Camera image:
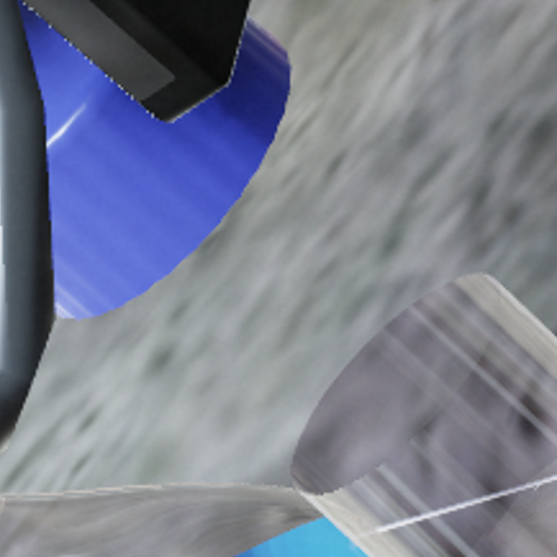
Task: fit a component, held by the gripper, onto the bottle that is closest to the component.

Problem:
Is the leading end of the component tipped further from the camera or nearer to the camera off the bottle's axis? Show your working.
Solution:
If it were straight, the component would be seen about 72° from end-on
It's seen about 66° from end-on
Its rear end leans 72 - 66 = 6° nearer to the camera, so its leading end points further from the camera
Answer: further
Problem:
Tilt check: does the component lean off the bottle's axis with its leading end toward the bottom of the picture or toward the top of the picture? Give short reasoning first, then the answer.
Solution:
Leading end at x=164, y=175
10 mm back along its center line: x=83, y=107
If it were straight, that would be at x=85, y=100
The difference has a component of 6.4 px toward the bottom of the picture
At about 11.5 px/mm, that's 6.4 / 11.5 = 0.6 mm
Its rear end leans asin(0.6 / 10) = 3° that way, so its leading end points toward the top of the picture
Answer: up
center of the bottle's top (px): x=396, y=383
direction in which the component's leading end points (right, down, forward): [0.71, 0.58, 0.40]
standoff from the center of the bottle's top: 29.1 mm
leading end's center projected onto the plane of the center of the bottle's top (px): x=391, y=389
